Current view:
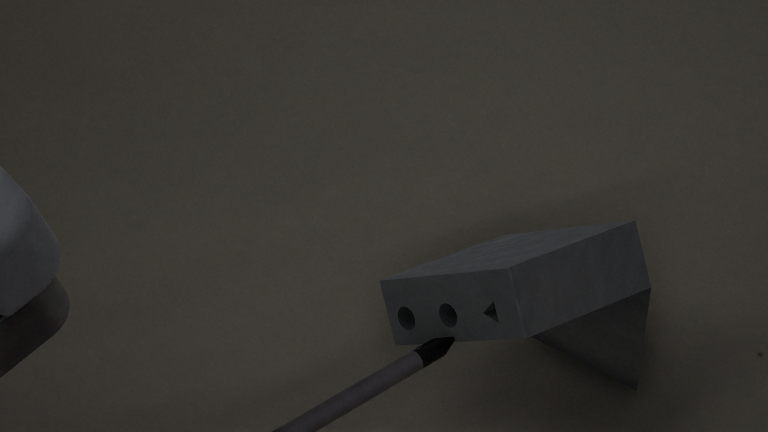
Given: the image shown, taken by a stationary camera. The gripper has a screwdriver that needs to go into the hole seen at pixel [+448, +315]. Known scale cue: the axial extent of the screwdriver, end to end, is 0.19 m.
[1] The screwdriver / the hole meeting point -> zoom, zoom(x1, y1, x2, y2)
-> zoom(330, 230, 520, 420)
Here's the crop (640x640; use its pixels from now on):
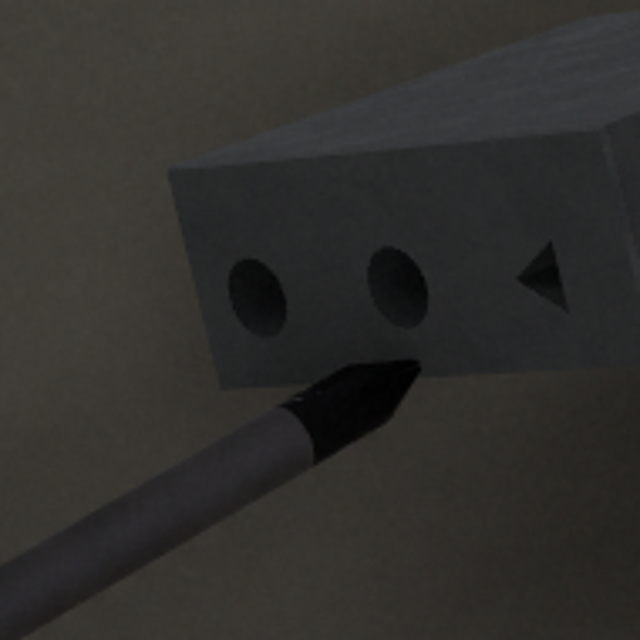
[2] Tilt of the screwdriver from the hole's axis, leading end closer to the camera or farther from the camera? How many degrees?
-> 8° closer
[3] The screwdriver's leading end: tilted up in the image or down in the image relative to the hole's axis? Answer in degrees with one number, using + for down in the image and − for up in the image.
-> -7
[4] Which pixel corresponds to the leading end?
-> (416, 365)
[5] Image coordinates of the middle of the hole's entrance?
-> (397, 288)
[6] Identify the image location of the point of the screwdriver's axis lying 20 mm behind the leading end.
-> (197, 491)
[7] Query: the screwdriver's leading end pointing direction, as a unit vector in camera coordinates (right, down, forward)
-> [0.75, -0.39, 0.53]
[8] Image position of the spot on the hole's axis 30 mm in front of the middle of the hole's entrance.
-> (76, 411)
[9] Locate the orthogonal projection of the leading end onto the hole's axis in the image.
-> (379, 295)
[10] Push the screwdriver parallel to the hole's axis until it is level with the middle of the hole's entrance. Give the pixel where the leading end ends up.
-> (435, 357)
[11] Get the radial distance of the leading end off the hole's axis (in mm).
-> 5.5
